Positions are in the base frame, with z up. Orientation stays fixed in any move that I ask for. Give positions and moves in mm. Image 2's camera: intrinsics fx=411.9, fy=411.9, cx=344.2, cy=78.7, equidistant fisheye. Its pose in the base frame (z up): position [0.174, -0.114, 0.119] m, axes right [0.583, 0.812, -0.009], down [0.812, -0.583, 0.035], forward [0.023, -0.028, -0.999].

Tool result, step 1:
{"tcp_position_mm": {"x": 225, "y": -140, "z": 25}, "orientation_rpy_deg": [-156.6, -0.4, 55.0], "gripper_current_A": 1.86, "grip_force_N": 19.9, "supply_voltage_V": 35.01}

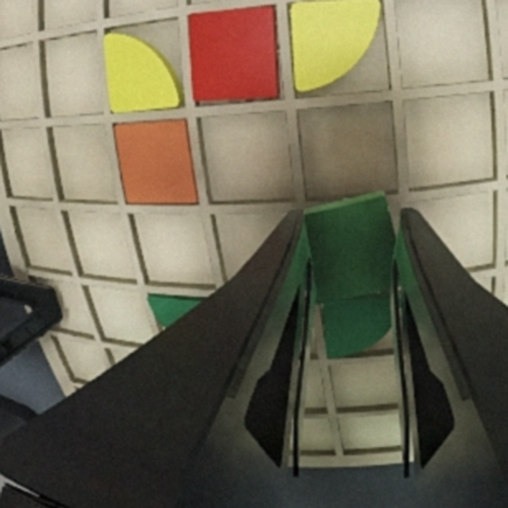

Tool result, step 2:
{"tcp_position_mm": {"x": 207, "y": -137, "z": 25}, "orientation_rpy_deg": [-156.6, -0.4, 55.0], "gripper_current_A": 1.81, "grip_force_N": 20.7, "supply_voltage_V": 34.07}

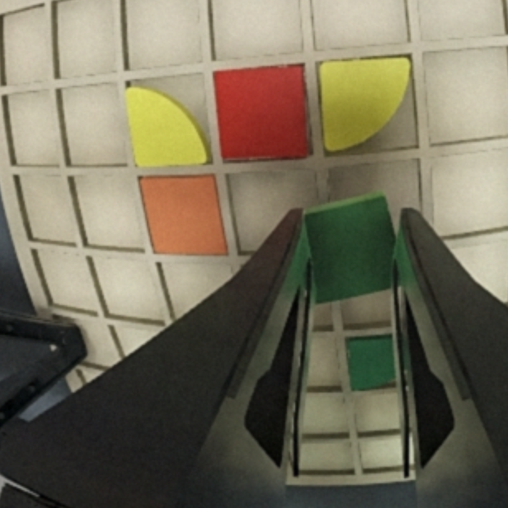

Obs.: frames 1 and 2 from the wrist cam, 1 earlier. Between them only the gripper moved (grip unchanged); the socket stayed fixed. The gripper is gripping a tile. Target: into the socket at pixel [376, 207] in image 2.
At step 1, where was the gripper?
{"x": 225, "y": -140, "z": 25}
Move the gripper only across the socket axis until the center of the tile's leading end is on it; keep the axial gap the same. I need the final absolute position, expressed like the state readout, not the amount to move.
{"x": 208, "y": -127, "z": 25}
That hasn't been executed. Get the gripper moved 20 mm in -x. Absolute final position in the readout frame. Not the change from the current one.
{"x": 187, "y": -137, "z": 25}
